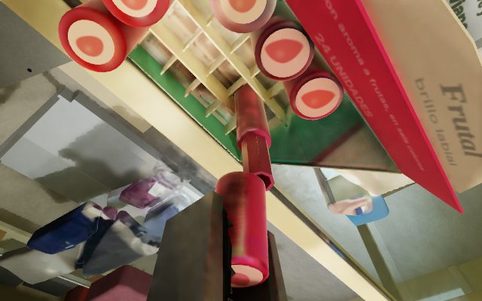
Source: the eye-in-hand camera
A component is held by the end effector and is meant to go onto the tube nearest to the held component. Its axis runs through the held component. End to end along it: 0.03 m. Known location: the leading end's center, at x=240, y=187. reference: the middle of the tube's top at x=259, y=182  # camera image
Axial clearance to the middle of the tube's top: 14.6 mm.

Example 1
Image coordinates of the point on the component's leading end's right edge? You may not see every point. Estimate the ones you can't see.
x=265, y=186
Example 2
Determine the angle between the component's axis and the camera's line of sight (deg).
50
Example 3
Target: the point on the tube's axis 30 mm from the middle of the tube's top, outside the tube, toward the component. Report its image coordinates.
x=268, y=247
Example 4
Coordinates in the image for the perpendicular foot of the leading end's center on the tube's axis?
x=263, y=210
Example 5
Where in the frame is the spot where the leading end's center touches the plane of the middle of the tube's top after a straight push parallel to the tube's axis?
x=238, y=159
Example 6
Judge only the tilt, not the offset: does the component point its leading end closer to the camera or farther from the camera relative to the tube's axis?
Closer
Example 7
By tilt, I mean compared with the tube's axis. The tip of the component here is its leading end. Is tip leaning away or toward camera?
toward
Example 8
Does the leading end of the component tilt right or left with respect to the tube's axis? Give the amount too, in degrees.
5° right
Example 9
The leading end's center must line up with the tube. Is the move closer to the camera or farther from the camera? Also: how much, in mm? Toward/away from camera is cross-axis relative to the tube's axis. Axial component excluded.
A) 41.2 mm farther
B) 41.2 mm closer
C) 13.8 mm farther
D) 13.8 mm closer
C
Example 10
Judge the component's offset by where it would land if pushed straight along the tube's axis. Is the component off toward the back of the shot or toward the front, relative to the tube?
Toward the front
